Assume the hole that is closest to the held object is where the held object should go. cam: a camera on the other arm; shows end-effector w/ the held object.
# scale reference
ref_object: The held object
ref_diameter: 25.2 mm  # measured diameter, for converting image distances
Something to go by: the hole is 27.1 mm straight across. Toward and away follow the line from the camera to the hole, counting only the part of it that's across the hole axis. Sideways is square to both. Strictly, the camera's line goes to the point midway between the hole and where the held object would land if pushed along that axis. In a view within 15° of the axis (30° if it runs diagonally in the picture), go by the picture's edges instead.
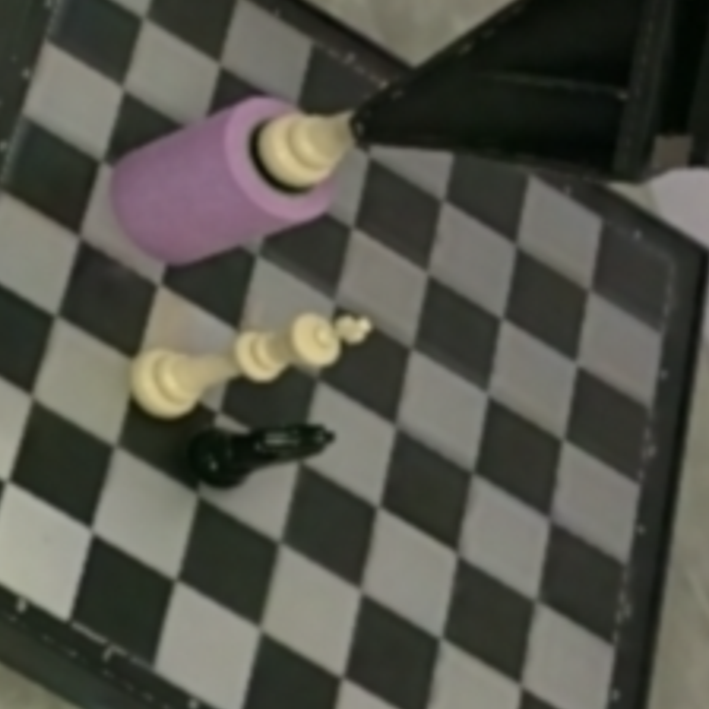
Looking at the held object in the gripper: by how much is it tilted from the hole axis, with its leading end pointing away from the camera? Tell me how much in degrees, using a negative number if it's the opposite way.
+3
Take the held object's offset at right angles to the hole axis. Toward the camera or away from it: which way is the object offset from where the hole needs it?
Away
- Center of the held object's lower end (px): (290, 153)
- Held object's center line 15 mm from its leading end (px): (337, 133)
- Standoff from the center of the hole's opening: 1 mm
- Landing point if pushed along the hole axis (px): (286, 154)
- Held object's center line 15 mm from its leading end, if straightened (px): (339, 133)
